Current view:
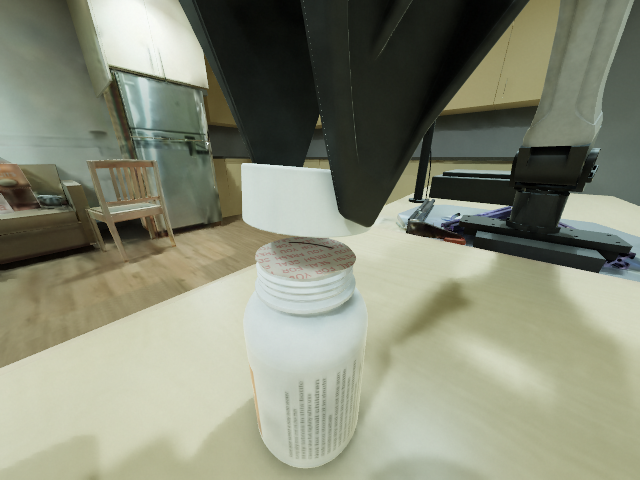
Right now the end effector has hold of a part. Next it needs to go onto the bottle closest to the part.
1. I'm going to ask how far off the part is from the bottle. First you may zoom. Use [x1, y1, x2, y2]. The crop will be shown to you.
[180, 100, 410, 330]
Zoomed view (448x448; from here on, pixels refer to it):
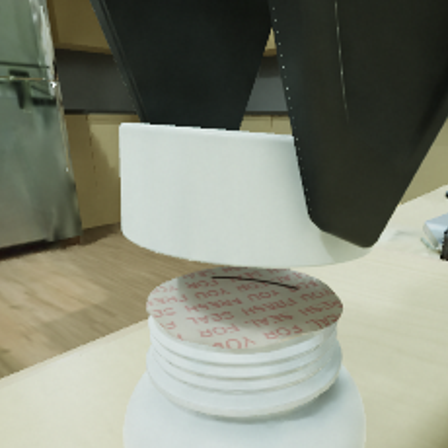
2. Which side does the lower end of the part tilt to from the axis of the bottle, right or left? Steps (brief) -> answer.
Lower end at [251, 231]
10 mm back along its center line: [254, 175]
If it were straight, that would be at [250, 175]
The difference has a component of 4.2 px right
At about 5.75 px/mm, that's 4.2 / 5.75 = 0.7 mm
Its upper end leans asin(0.7 / 10) = 4° that way, so its lower end points left
Answer: Left
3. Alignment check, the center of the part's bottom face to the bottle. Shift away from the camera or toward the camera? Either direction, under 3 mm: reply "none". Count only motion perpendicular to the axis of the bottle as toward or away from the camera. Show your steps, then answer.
Lower end at [251, 231], bottle at [243, 297]
Gap along the axis ≈ 13.0 mm
Pushed straight on, it lands at [251, 296]
Its miss has a component of 0.9 px away from the camera
Scale that way ≈ 2.12 px/mm
Offset = 0.9 / 2.12 = 0.4 mm
Answer: none
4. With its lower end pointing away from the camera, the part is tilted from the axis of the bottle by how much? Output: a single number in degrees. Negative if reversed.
-2
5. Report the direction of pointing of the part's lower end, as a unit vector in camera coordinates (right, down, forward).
[-0.08, 0.95, 0.31]
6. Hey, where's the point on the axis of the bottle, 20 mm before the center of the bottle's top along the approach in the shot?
[241, 192]
